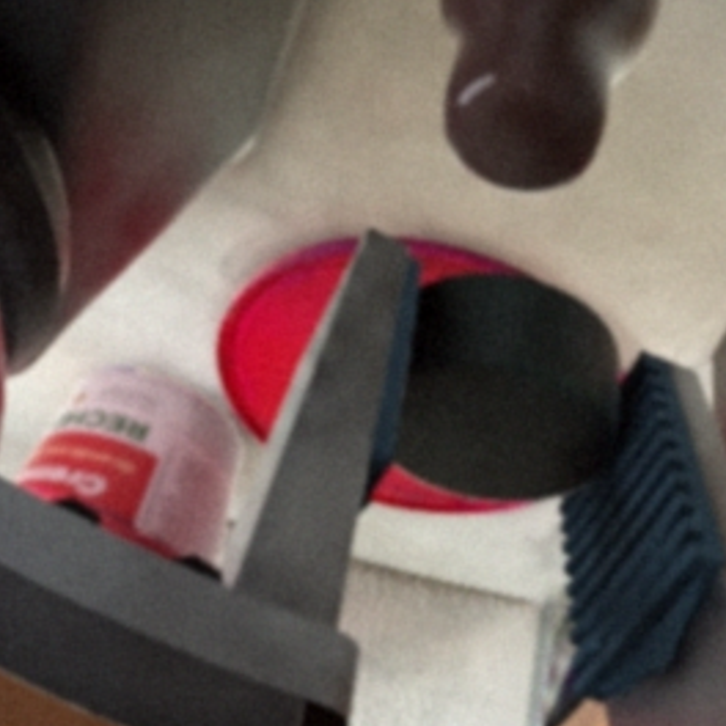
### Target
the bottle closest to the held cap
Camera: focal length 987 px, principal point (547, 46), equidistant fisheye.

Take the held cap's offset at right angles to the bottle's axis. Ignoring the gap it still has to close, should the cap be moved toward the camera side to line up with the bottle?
Yes
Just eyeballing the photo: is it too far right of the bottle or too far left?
It's too far right.
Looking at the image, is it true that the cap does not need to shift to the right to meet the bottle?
Yes
